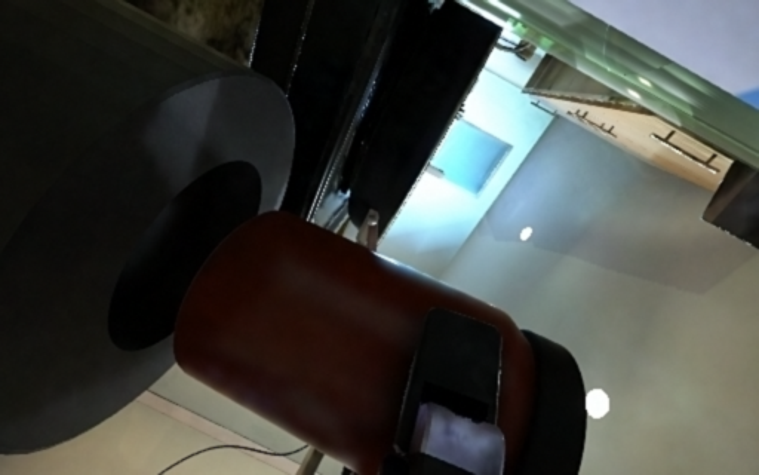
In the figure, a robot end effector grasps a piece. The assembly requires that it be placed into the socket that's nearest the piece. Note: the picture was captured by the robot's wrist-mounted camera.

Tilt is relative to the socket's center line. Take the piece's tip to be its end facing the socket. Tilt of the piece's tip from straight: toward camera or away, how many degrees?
Away, 11°

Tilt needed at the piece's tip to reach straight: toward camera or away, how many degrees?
Toward, 11°

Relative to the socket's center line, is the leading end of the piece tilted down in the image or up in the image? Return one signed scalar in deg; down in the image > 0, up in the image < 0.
0

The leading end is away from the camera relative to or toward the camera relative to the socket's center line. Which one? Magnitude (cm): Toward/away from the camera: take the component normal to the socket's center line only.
Away, 1.94 cm

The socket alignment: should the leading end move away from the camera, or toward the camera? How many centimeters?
Toward, 1.94 cm
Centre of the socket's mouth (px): [203, 253]
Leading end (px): [243, 286]
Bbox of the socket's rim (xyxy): [107, 160, 261, 350]
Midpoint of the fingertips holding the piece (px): [435, 338]
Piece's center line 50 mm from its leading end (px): [349, 340]
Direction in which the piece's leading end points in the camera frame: [-0.90, -0.40, 0.15]
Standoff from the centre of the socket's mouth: 1.33 cm
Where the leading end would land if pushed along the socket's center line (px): [214, 271]
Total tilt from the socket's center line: 11°
